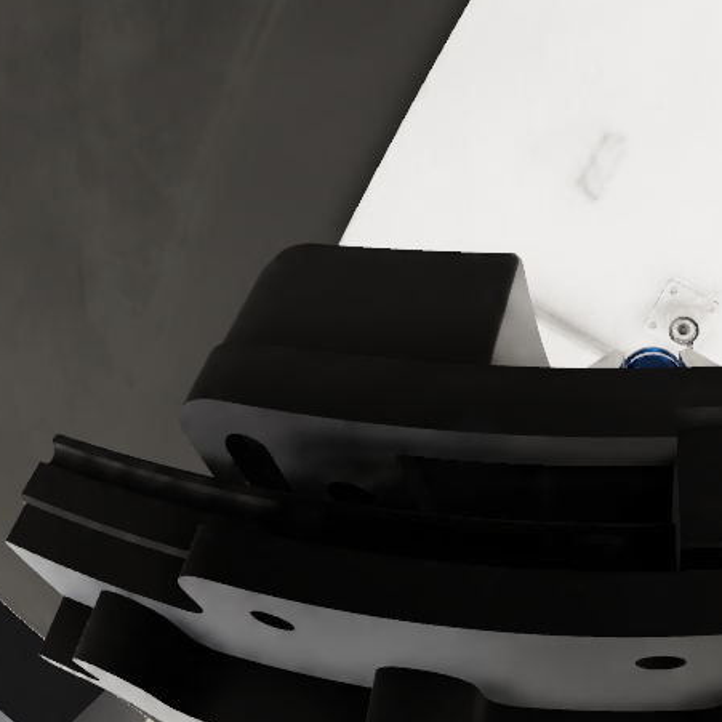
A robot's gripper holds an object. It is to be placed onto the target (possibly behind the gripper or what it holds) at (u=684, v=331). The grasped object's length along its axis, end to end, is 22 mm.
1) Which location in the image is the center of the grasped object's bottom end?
(652, 376)

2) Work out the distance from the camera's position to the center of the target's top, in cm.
21.1 cm

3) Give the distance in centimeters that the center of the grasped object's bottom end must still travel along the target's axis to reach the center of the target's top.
3.68 cm

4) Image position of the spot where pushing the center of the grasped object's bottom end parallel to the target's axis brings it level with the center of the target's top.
(651, 333)

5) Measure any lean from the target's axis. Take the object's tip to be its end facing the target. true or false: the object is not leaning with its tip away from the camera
false

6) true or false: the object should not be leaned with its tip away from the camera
true

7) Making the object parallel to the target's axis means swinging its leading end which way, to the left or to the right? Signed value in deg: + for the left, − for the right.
-1

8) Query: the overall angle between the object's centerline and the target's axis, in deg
12°
